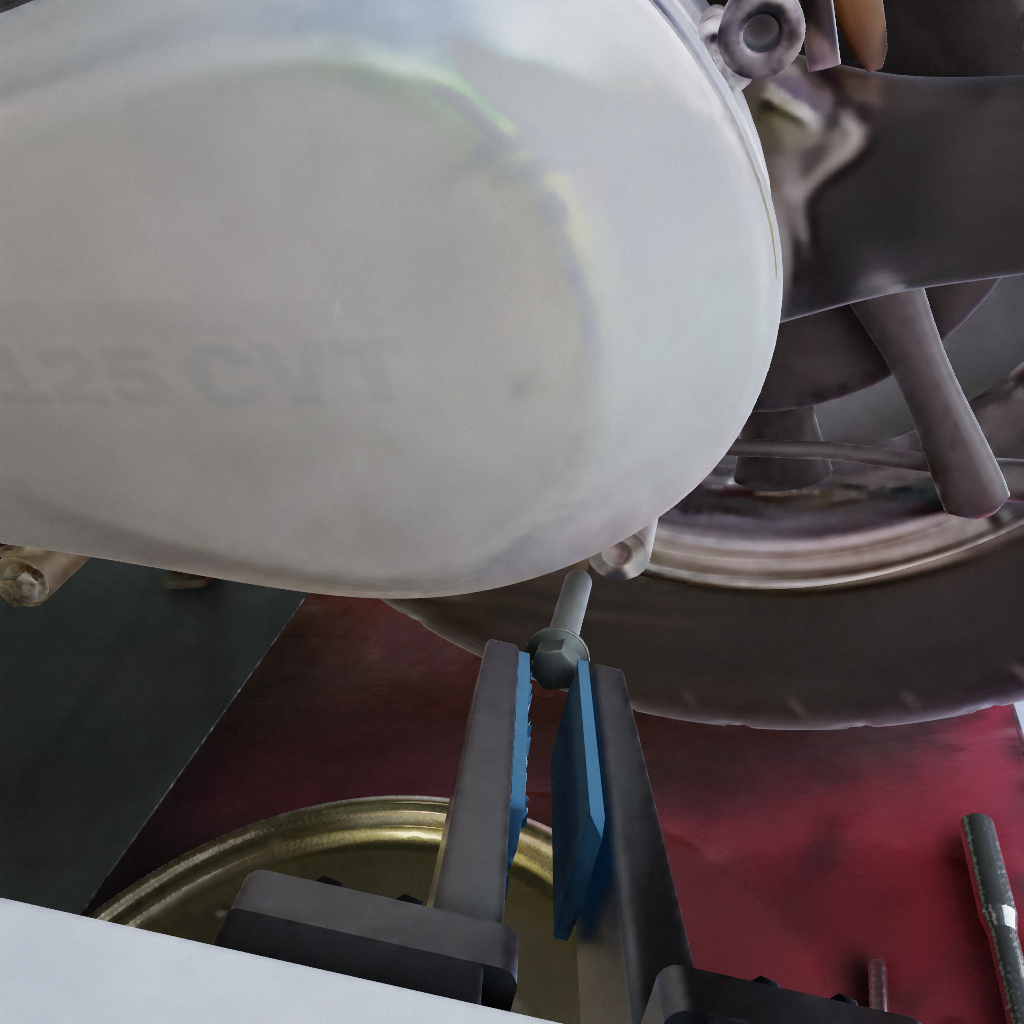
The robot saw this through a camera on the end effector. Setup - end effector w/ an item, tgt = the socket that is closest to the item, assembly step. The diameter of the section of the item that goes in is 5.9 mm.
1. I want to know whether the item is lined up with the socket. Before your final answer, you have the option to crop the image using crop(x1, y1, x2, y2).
crop(480, 460, 710, 690)
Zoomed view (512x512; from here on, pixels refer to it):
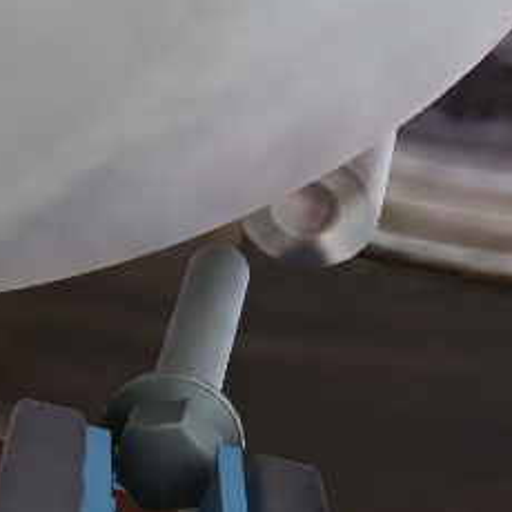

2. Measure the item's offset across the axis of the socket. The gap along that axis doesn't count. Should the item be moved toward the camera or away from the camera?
away from the camera

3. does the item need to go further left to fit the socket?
no

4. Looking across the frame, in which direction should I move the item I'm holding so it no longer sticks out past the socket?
To the right.

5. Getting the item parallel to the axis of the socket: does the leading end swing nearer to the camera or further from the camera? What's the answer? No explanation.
nearer

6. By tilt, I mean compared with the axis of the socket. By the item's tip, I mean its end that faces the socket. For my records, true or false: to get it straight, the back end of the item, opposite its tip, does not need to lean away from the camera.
False

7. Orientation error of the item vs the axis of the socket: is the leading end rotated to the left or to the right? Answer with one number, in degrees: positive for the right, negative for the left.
0
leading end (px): (219, 268)
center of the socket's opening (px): (306, 210)
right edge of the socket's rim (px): (336, 217)
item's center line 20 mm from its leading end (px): (193, 359)
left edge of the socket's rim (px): (275, 202)
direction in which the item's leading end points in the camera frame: [0.18, -0.35, 0.92]

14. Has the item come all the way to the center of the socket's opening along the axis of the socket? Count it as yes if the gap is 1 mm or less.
no
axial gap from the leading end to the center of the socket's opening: 16.9 mm
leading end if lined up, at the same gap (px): (285, 301)
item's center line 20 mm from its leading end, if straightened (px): (186, 389)
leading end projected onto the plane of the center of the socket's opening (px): (243, 178)
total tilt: 9°
